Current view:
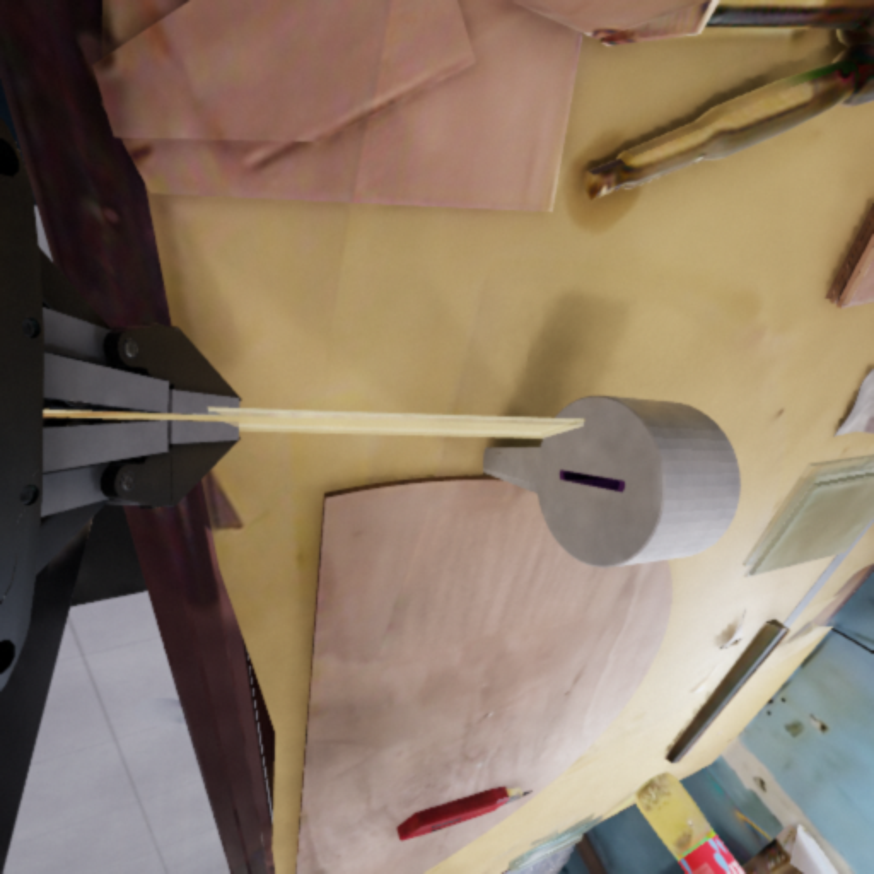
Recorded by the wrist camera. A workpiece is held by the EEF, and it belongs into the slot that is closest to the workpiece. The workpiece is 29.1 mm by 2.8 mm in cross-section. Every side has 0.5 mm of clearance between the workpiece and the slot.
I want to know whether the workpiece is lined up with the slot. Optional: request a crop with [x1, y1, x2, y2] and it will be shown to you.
[210, 190, 700, 680]
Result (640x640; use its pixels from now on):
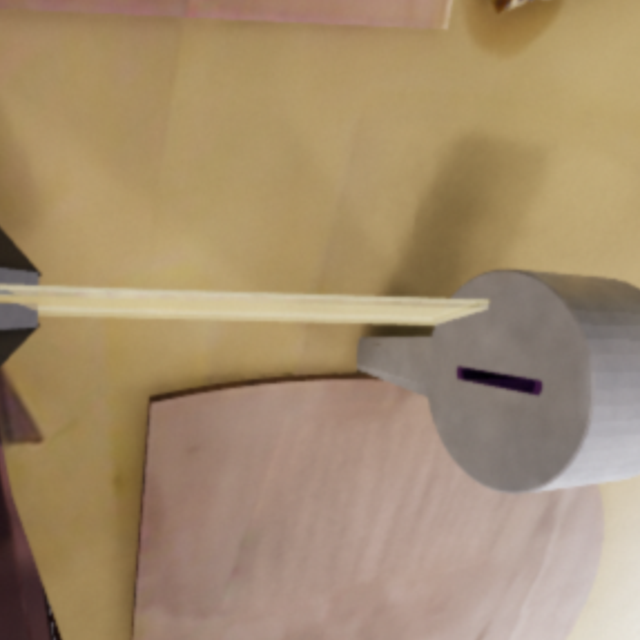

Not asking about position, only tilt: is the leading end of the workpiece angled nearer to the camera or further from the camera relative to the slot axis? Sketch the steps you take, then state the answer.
If it were straight, the workpiece would be seen about 48° from end-on
It's seen about 59° from end-on
Its rear end leans 59 - 48 = 11° further from the camera, so its leading end points nearer to the camera
=> Nearer

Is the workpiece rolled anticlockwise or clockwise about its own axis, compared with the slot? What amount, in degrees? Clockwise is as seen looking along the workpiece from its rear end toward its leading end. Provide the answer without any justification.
Anticlockwise, 13°

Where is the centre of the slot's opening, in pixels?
(495, 379)

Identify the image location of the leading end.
(463, 312)

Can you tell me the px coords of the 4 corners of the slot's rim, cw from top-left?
(462, 367), (534, 380), (534, 393), (461, 379)

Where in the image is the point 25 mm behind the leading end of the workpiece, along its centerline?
(386, 310)

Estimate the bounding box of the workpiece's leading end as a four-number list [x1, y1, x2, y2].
[439, 299, 490, 320]

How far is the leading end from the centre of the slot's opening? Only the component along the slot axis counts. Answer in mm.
13.3 mm

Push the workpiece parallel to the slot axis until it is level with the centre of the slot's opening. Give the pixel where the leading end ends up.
(496, 314)

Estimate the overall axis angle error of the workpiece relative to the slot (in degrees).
11°
